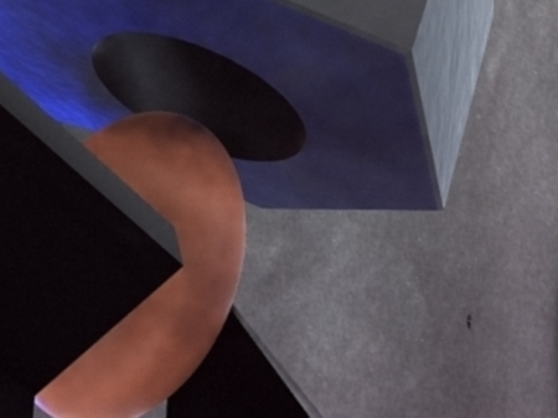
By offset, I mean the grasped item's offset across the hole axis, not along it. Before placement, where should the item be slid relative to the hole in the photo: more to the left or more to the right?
It should be slid more to the left.
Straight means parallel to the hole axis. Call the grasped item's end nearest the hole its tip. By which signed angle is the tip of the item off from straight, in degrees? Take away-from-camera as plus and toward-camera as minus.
-4°
